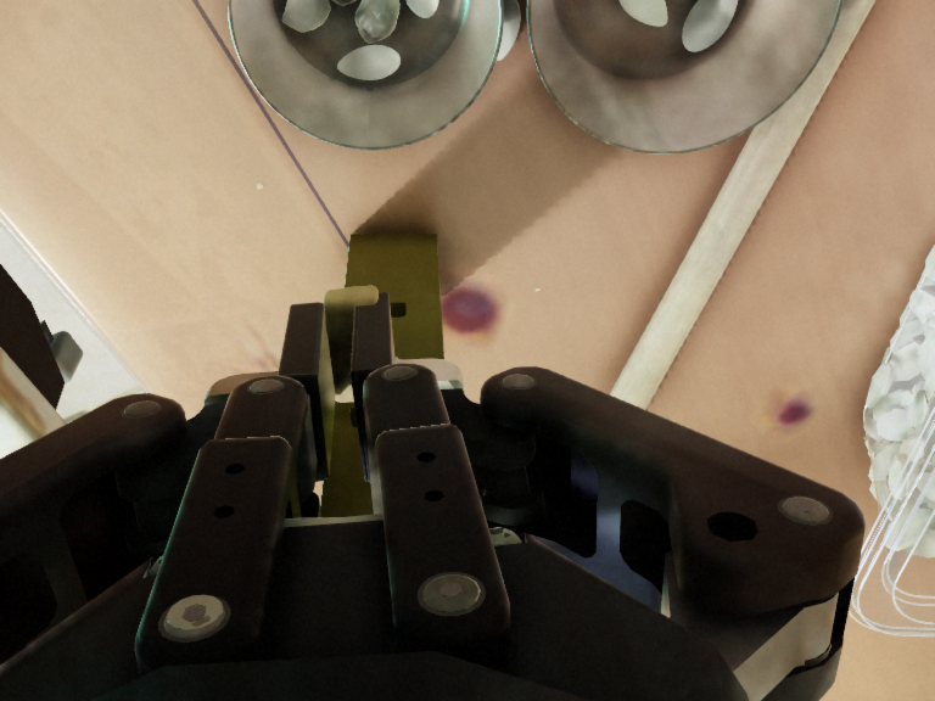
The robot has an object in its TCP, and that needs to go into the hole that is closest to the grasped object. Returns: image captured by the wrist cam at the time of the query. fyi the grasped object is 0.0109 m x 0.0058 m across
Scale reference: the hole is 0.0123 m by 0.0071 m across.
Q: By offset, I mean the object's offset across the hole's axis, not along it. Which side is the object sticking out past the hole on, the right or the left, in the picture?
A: left
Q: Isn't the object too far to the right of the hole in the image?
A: No
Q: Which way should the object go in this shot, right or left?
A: It should go right.
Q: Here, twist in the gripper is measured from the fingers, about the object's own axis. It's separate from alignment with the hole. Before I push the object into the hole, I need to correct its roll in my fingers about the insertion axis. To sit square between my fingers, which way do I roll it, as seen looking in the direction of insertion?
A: Counterclockwise
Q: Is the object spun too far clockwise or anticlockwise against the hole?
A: clockwise
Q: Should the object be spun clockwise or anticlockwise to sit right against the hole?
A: anticlockwise
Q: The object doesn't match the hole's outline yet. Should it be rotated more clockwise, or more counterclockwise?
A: It should be rotated more counterclockwise.
